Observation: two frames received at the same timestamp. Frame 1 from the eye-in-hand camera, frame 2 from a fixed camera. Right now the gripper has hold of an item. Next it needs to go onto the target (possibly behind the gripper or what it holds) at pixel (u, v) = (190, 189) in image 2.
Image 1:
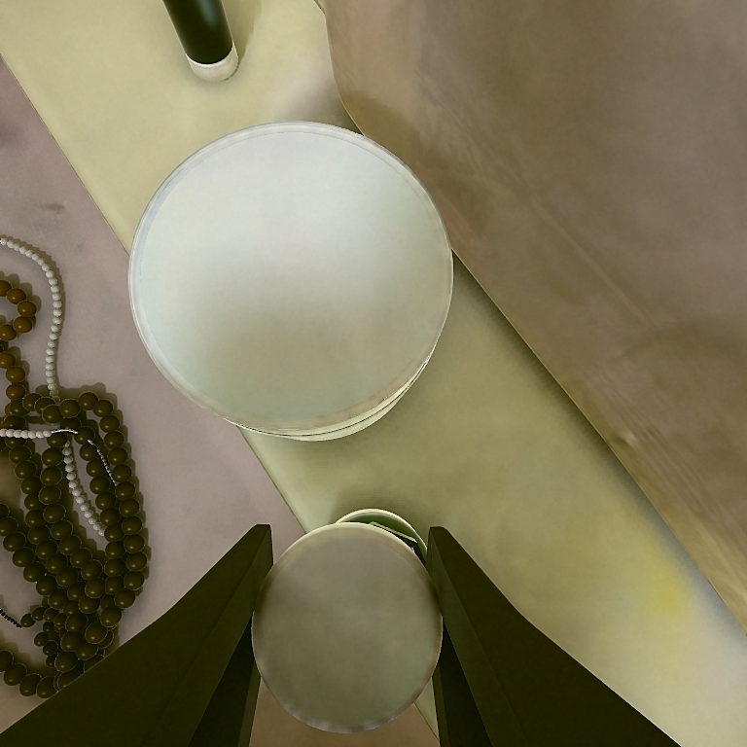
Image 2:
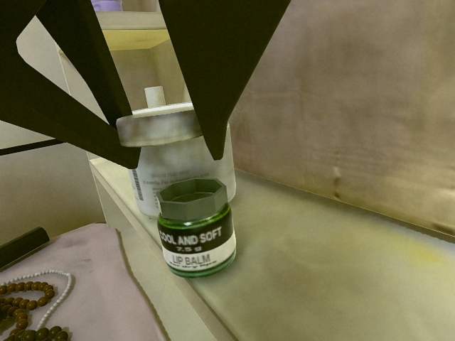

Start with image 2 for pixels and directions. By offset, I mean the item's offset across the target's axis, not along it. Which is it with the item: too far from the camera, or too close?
Too far from the camera, 1.6 mm.
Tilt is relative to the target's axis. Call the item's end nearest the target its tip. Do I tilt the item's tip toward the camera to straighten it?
No.
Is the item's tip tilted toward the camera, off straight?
Yes.
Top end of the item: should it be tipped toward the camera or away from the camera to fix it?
toward
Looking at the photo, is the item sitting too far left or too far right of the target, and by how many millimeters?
Too far left, 5.3 mm
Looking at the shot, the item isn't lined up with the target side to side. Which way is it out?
Left
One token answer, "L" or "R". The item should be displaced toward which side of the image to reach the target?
R
